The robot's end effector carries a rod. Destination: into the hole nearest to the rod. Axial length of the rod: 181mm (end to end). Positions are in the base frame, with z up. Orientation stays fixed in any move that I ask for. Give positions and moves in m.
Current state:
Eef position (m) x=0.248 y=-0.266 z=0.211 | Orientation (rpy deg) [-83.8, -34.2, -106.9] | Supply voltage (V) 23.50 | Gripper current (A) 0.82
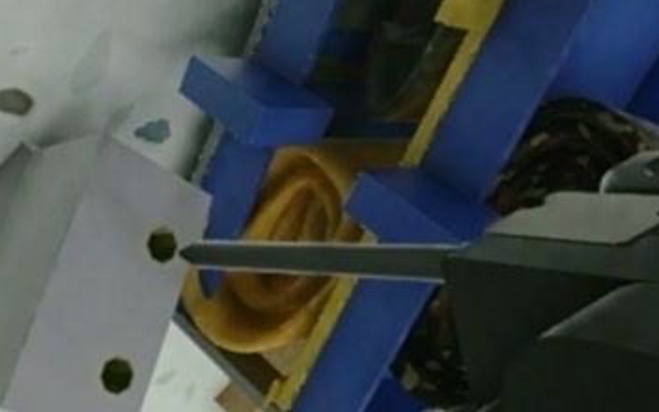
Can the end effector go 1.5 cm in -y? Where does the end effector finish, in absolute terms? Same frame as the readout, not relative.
x=0.248 y=-0.281 z=0.211
